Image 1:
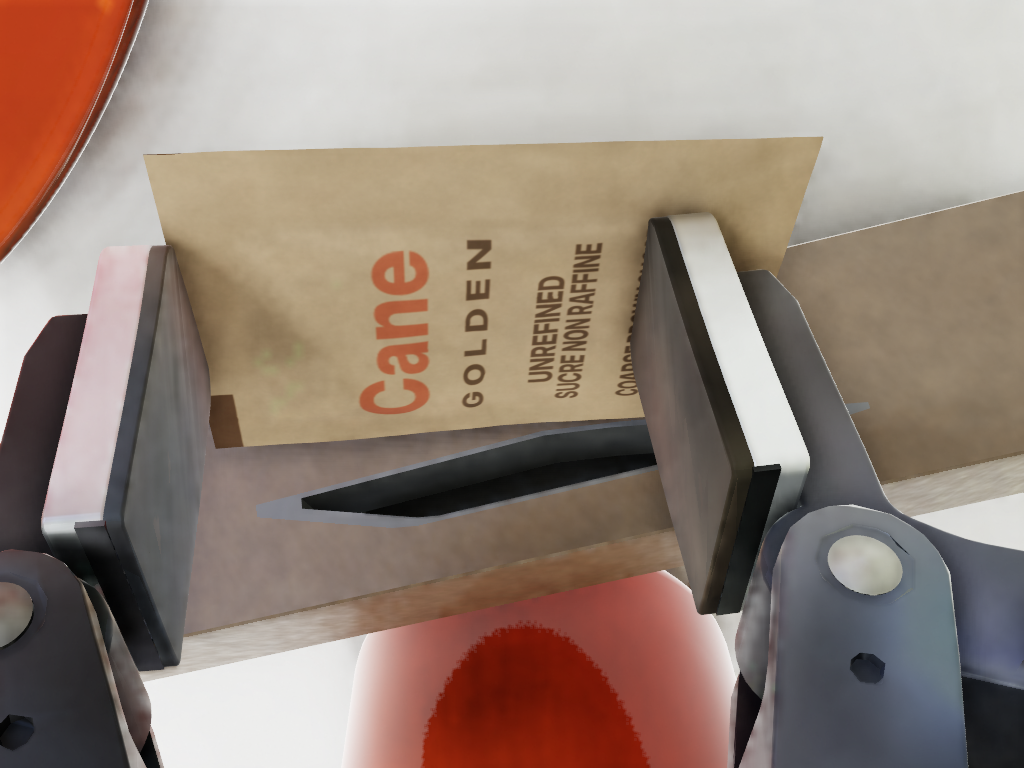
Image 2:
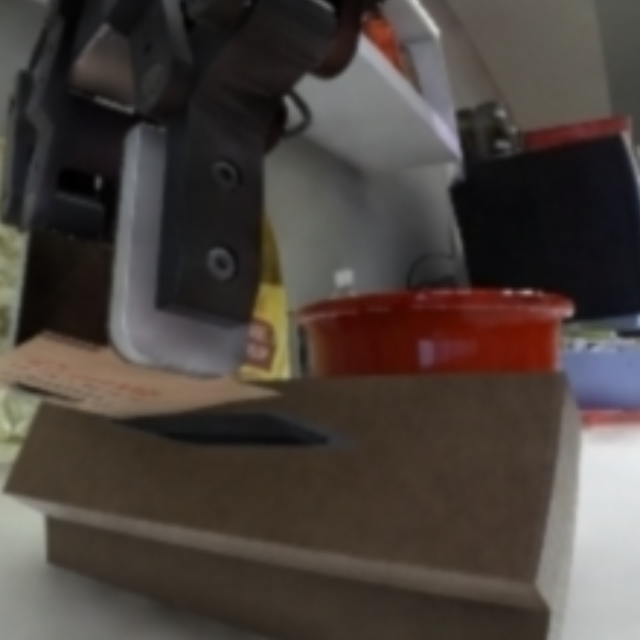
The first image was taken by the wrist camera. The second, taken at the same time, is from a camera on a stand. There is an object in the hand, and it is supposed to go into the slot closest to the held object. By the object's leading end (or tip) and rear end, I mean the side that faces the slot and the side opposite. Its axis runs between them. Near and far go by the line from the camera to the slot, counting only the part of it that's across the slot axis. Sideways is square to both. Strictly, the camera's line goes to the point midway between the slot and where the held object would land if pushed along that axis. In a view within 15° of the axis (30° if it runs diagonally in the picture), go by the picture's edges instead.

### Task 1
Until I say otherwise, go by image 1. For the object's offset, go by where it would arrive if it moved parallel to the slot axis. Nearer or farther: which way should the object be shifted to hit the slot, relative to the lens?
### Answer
Nearer

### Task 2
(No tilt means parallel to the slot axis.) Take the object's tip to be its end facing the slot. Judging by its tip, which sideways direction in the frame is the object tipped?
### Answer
Left

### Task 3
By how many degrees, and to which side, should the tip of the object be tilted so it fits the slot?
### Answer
19° to the right

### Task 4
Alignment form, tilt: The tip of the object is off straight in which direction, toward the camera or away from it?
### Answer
The tip is off straight by 11° toward the camera.

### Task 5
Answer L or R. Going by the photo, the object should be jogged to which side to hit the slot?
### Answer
R

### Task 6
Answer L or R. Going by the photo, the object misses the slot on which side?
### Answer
L

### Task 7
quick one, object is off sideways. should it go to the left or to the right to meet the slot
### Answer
to the right
